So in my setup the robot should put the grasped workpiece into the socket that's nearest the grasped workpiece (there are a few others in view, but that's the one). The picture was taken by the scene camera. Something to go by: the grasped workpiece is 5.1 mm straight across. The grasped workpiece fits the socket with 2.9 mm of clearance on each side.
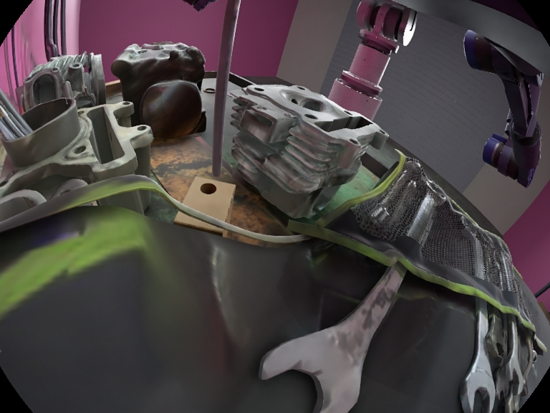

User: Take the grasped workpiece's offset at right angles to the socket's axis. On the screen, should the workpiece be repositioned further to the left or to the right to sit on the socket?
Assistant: It should be repositioned further to the left.

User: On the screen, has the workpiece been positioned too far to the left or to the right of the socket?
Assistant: It has been positioned too far to the right.

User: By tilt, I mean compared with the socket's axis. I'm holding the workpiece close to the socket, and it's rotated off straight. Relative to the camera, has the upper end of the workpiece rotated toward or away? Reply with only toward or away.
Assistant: toward

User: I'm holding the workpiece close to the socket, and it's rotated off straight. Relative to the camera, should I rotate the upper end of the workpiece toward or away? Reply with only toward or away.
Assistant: away

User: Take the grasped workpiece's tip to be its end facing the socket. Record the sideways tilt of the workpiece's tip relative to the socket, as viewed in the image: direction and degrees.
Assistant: Right, 3°

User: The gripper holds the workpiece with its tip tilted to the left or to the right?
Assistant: The tip is tilted to the right.

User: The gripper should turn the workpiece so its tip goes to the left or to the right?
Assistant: So the tip goes to the left.

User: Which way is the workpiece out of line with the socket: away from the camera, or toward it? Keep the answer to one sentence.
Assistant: It is out of line toward the camera.
